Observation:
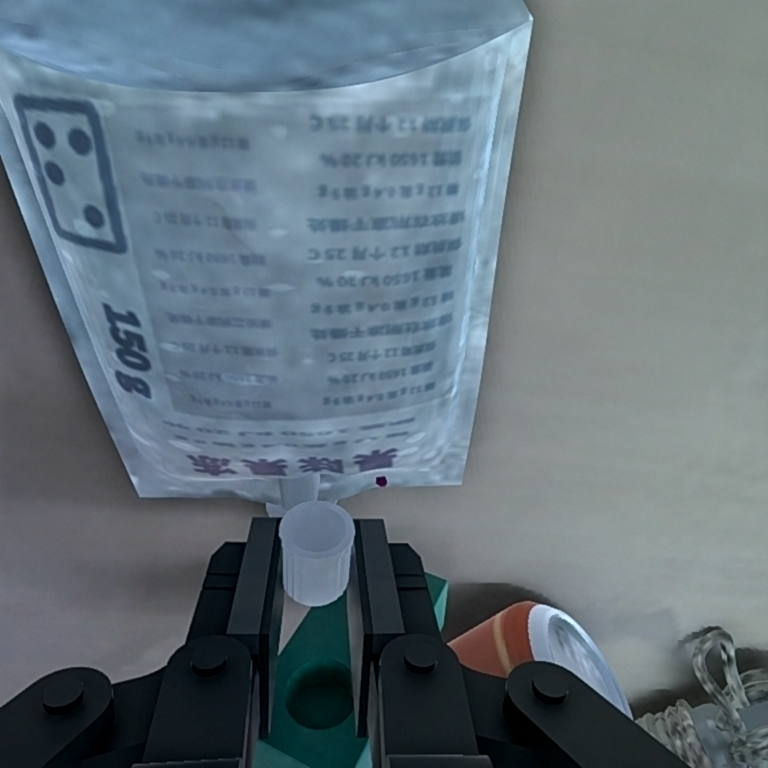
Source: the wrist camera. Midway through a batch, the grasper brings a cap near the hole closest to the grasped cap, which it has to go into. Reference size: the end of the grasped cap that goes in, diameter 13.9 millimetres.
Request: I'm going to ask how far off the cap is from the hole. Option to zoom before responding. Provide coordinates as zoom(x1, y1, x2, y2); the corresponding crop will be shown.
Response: zoom(180, 458, 490, 768)
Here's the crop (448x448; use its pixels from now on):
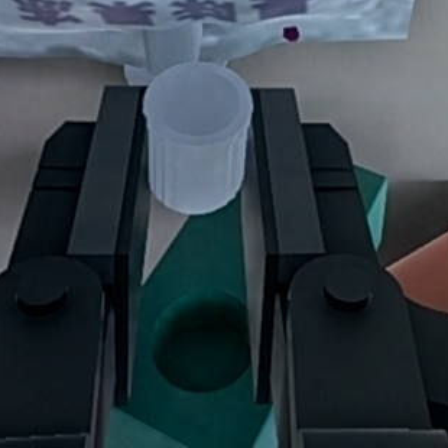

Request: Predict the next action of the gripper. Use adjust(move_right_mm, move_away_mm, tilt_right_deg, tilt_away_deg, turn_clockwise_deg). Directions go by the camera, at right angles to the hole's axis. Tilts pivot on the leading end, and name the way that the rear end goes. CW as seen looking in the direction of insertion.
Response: adjust(-0.4, -10.9, -4, 2, 0)
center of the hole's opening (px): (204, 339)
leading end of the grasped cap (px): (195, 178)
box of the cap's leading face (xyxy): [147, 140, 242, 219]
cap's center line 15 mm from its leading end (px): (197, 111)
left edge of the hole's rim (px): (150, 346)
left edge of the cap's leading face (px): (147, 182)
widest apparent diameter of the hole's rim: 110 px
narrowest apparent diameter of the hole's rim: 101 px
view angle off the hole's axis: 30 degrees
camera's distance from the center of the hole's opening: 16.1 cm
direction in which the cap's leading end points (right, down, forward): [-0.08, 0.80, 0.59]
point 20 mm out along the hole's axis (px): (198, 262)
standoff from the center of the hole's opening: 24.4 mm
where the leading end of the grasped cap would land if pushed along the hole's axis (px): (202, 274)
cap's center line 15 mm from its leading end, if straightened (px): (190, 109)
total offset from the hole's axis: 10.9 mm
